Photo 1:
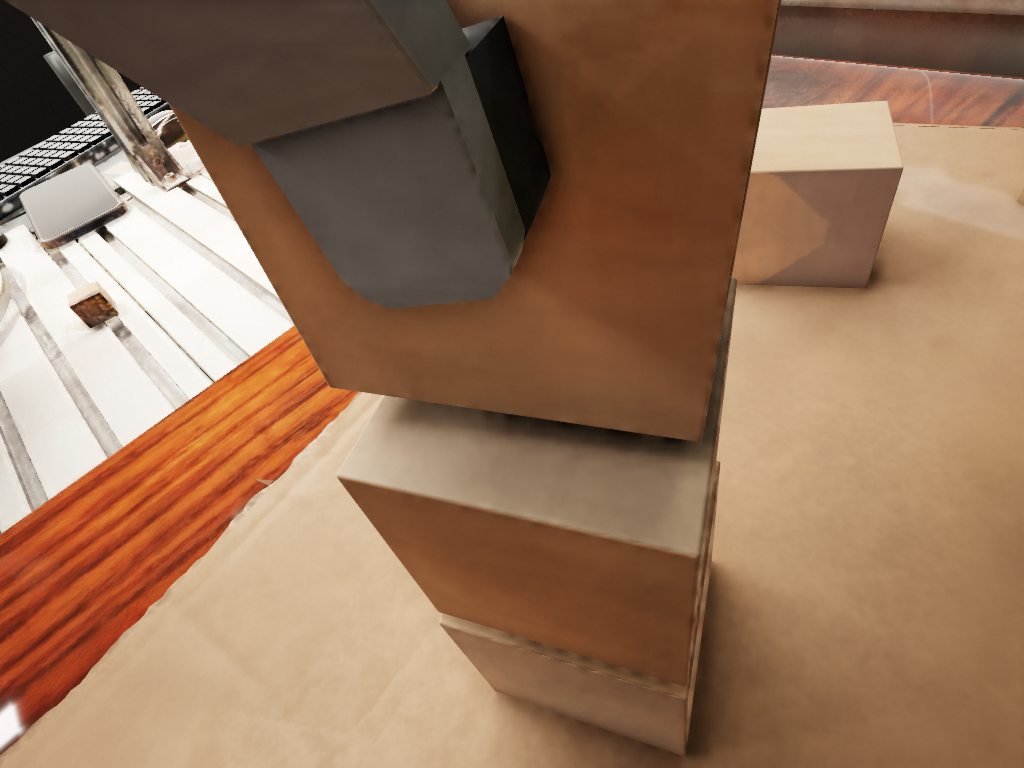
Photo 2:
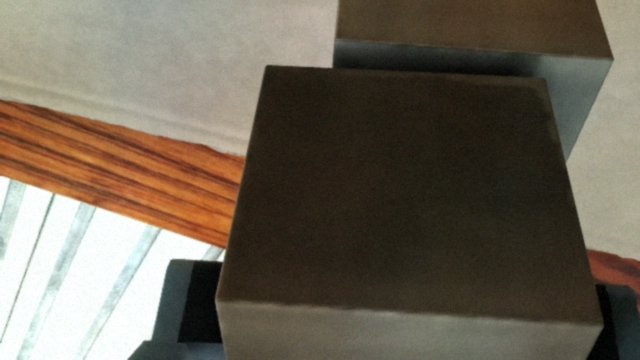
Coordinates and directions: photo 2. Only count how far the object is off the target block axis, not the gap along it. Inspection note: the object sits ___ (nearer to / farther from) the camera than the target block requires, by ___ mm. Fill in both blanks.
Farther from, 2 mm

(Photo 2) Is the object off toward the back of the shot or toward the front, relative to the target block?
Toward the back

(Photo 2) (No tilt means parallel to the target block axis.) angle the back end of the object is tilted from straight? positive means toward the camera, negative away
+4°

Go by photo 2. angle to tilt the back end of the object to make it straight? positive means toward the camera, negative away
-4°

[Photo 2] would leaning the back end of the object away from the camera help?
yes

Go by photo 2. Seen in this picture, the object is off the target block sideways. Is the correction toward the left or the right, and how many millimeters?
Toward the right, 13 mm

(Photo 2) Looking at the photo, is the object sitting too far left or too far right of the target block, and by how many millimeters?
Too far left, 13 mm

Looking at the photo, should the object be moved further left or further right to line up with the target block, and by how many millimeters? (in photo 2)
Further right, 13 mm

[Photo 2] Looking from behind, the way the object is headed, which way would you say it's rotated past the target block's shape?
Counterclockwise.

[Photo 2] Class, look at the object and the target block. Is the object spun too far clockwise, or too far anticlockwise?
anticlockwise
